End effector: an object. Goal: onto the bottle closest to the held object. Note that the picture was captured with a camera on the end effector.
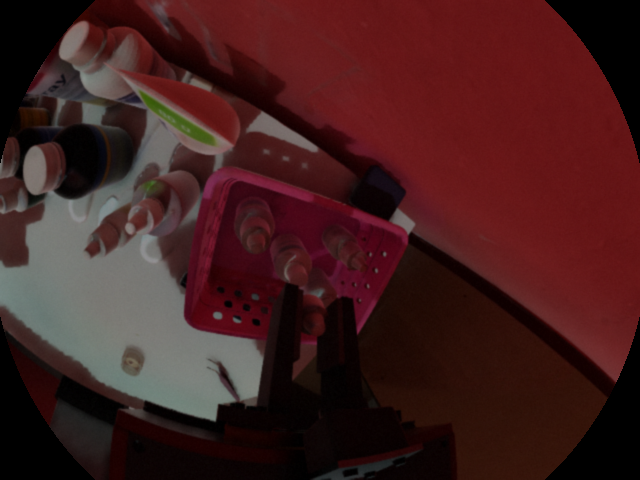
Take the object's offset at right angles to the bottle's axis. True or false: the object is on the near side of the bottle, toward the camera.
True

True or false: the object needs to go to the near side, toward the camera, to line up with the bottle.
False

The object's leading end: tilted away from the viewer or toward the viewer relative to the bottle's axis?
Away

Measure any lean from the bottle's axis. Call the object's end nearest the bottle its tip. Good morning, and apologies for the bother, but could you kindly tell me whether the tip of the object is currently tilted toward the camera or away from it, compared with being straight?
Away
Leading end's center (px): (306, 309)
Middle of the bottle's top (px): (299, 280)
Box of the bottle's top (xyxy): [290, 272, 308, 287]
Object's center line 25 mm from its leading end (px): (317, 330)
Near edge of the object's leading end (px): (300, 295)
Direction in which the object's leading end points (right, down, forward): [-0.26, -0.12, 0.96]
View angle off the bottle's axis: 35 degrees
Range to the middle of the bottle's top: 16.2 cm
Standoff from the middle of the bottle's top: 34.2 mm
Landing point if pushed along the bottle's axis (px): (294, 278)
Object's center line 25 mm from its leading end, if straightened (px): (319, 340)
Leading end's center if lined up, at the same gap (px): (312, 310)
